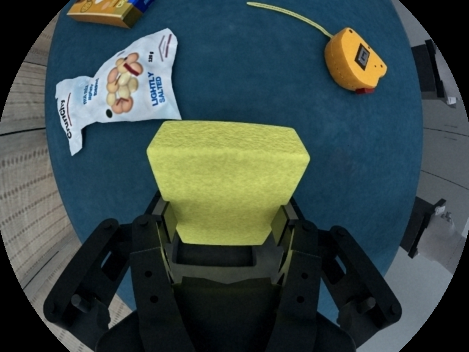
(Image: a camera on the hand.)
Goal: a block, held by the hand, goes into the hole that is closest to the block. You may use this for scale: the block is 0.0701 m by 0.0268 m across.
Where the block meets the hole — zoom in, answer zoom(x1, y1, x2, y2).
zoom(110, 100, 320, 310)
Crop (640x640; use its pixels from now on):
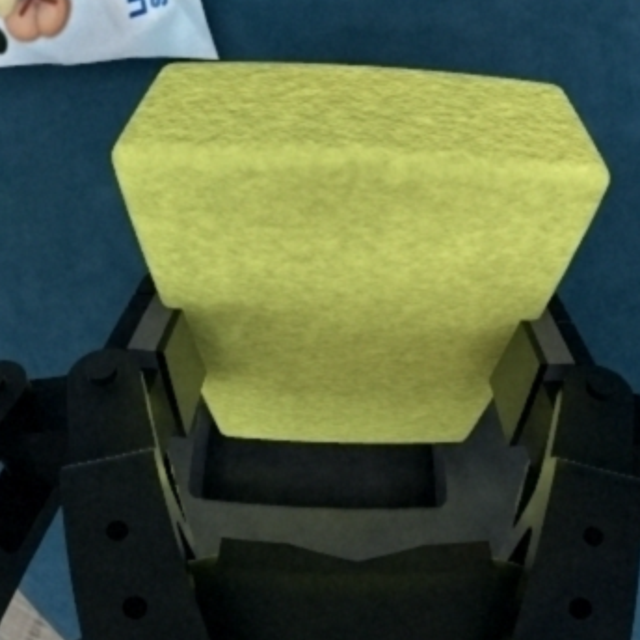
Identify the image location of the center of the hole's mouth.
(317, 456)
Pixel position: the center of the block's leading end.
(344, 402)
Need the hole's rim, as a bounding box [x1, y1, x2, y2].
[186, 400, 448, 506]
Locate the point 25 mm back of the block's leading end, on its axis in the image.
(347, 361)
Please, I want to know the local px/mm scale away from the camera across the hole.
3.2
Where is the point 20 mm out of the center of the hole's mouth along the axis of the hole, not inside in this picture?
(316, 435)
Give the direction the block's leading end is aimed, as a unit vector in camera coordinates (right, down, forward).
[-0.09, 0.69, 0.71]
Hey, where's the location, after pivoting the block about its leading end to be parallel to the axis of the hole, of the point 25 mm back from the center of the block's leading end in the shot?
(347, 364)
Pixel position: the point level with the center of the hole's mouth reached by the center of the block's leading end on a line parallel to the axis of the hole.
(343, 411)
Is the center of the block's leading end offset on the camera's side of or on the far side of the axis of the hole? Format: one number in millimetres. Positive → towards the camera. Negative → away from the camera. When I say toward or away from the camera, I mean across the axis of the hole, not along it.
-14.9
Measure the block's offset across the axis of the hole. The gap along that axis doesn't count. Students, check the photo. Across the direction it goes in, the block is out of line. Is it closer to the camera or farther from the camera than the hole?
Farther
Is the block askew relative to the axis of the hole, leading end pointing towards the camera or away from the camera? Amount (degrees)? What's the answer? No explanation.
2° towards
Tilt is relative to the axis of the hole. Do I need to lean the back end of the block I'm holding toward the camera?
Yes.
